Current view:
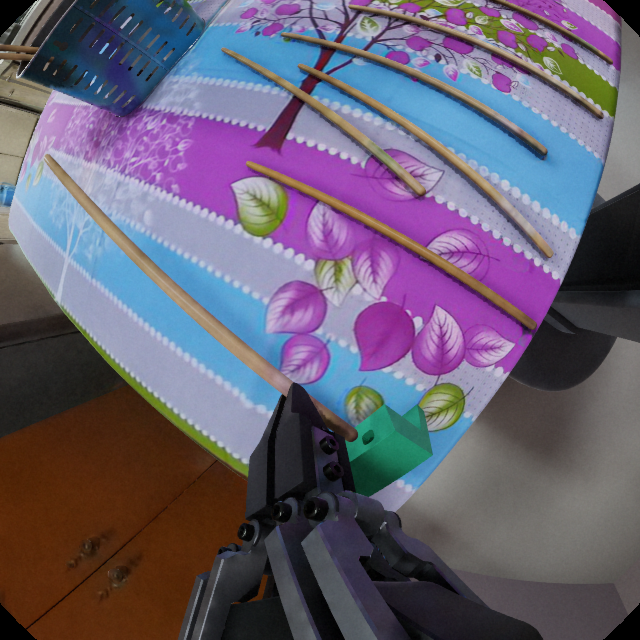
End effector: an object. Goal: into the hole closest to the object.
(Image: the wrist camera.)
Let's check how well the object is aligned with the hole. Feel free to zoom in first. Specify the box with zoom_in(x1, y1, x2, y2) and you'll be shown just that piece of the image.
zoom_in(290, 400, 390, 500)
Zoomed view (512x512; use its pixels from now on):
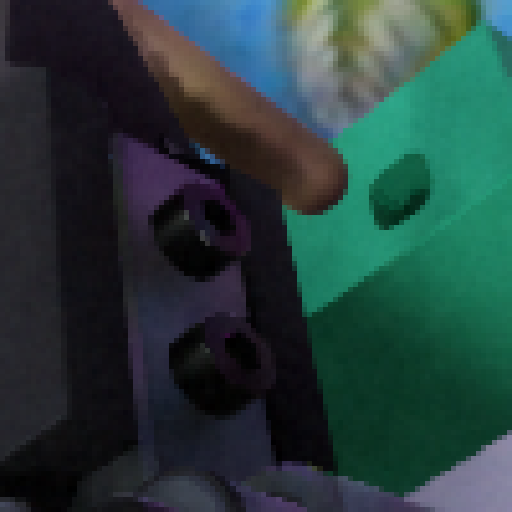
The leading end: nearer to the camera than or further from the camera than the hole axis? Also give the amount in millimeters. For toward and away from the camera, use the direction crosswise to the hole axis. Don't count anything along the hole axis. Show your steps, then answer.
Leading end at [336, 194], hole at [400, 190]
Gap along the axis ≈ 8.3 mm
Pushed straight in, it lands at [393, 228]
Its miss has a component of 14.6 px nearer to the camera
Scale that way ≈ 6.7 px/mm
Offset = 14.6 / 6.7 = 2.2 mm
So: Nearer, 2.2 mm
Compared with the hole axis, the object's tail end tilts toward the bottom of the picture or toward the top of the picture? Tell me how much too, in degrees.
Up, 4 degrees
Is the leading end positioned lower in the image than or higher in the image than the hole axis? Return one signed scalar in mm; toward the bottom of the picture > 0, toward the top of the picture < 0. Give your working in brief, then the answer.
Leading end at [336, 194], hole at [400, 190]
Gap along the axis ≈ 8.3 mm
Pushed straight in, it lands at [393, 228]
Its miss has a component of 35.7 px toward the bottom of the picture
Scale that way ≈ 10.35 px/mm
Offset = 35.7 / 10.35 = 3.4 mm
So: 3.4
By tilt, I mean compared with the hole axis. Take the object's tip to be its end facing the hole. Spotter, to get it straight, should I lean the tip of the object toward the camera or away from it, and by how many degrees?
Away from the camera, 11°
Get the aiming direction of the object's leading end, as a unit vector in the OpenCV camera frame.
[0.75, 0.64, 0.13]
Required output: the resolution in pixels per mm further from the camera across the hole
6.6
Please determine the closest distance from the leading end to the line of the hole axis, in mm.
4.1 mm
